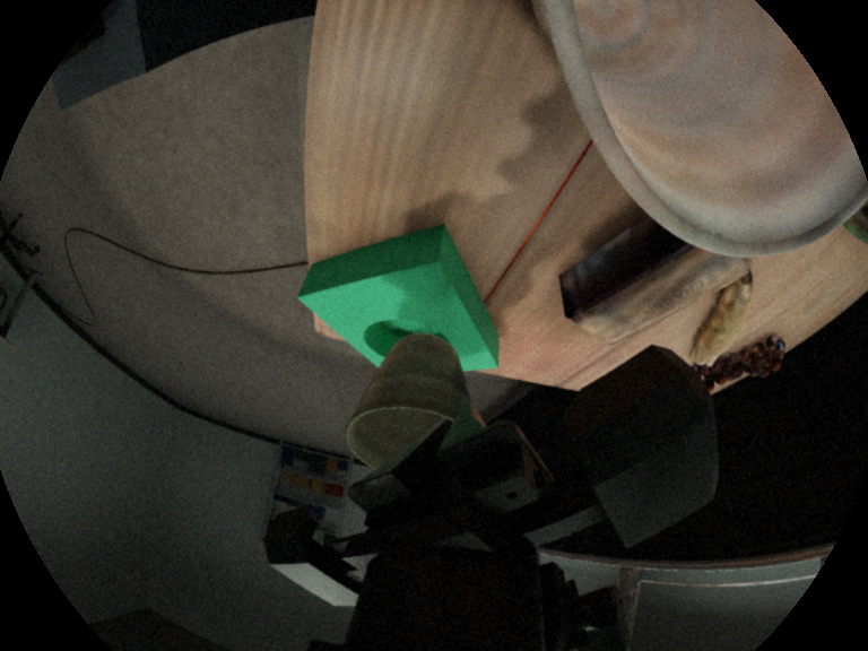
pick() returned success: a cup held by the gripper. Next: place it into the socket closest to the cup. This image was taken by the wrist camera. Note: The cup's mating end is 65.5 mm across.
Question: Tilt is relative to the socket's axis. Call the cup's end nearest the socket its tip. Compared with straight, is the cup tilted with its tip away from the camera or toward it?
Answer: It's tilted with its tip away from the camera.
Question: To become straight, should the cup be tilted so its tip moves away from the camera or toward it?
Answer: It should be tilted so its tip moves toward the camera.
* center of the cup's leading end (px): [424, 360]
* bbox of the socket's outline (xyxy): [363, 319, 450, 364]
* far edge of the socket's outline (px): [404, 363]
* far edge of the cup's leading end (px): [419, 383]
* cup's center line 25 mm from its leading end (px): [420, 382]
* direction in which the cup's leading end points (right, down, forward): [0.07, -0.57, 0.82]
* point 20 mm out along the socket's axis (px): [402, 367]
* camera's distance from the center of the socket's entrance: 25.0 cm
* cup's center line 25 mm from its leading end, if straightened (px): [419, 389]
